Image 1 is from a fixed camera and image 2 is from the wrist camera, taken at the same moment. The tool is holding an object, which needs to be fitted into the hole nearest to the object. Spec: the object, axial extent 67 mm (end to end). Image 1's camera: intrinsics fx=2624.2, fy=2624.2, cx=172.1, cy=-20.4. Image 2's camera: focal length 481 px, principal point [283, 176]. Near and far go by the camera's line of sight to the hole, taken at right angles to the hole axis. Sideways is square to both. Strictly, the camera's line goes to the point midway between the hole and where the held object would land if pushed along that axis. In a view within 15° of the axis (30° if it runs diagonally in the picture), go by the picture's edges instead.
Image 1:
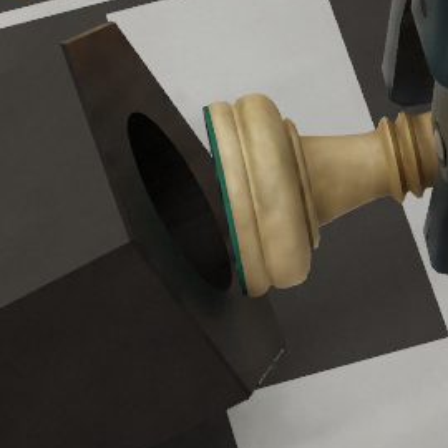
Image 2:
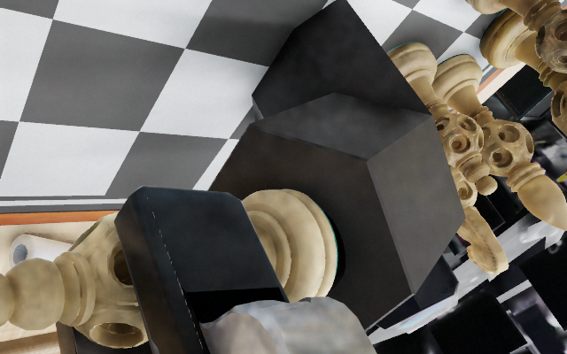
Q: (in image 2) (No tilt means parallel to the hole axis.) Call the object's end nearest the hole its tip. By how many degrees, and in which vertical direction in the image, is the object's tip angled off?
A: 19° down

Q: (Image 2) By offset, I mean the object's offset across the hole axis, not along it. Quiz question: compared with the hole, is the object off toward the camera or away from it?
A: Toward it
